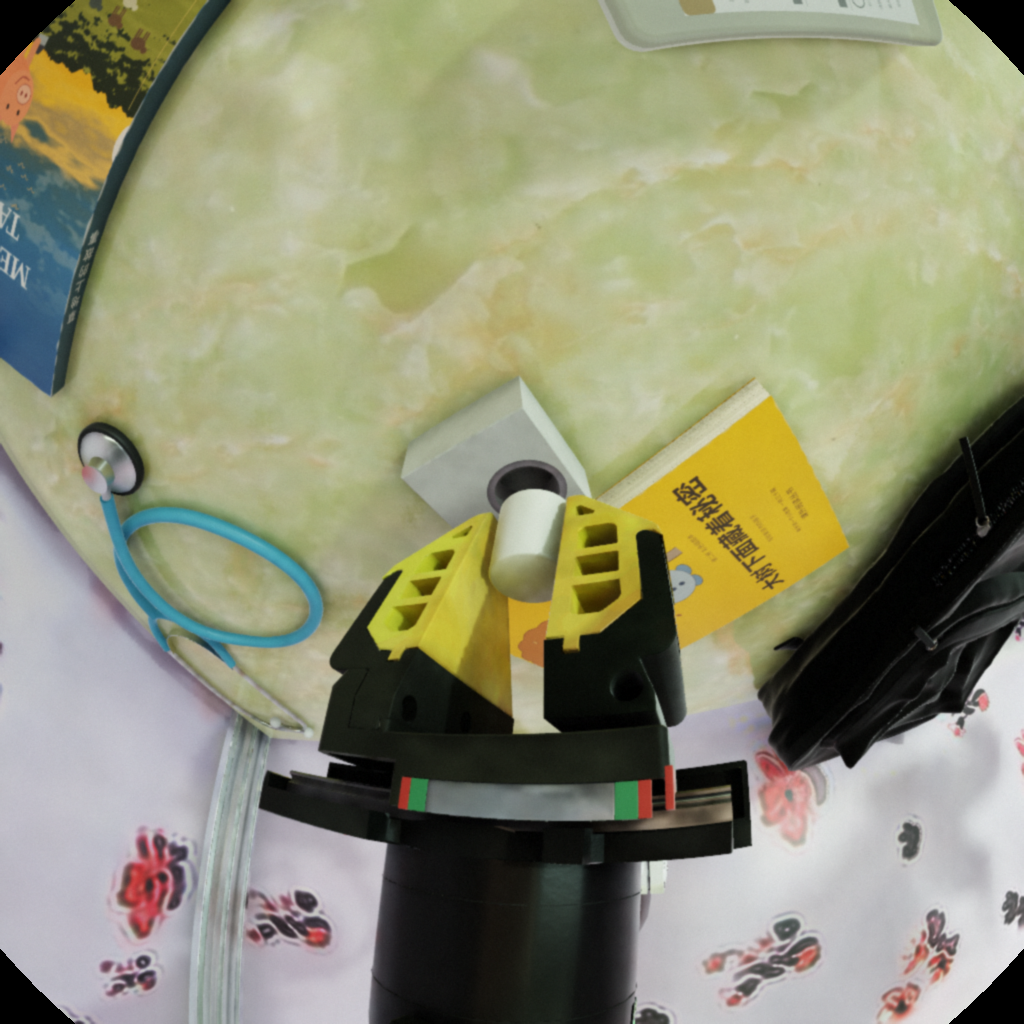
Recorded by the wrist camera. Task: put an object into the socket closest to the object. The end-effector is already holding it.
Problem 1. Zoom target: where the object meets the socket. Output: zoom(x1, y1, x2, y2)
zoom(360, 350, 610, 600)
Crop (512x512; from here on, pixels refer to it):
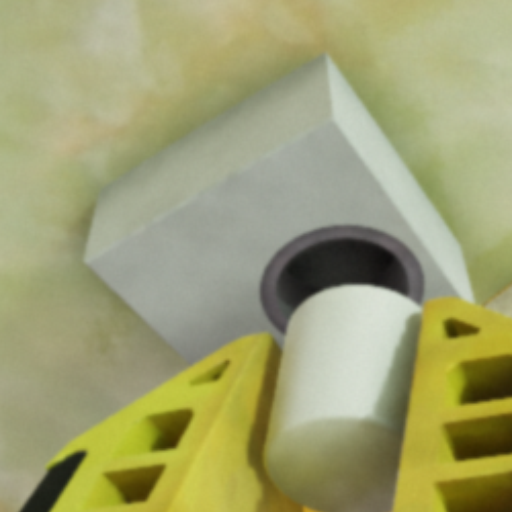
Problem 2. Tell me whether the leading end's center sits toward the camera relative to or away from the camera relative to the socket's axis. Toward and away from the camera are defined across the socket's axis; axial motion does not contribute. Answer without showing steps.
toward
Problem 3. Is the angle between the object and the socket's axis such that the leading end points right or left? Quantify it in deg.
9° right
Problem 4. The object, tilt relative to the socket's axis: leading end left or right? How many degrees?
9° right
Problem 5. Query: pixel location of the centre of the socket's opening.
[342, 291]
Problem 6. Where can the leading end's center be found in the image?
[362, 342]
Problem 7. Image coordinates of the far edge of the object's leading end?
[367, 394]
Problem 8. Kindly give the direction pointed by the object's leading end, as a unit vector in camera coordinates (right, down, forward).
[0.11, -0.69, 0.72]
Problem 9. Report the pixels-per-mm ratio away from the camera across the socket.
4.0
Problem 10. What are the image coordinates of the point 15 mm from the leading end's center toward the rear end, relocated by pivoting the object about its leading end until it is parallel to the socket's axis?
[369, 413]
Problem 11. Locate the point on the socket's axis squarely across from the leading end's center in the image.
[353, 405]
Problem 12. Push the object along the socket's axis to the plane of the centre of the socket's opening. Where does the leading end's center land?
[349, 229]
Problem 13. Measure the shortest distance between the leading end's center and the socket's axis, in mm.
14.7
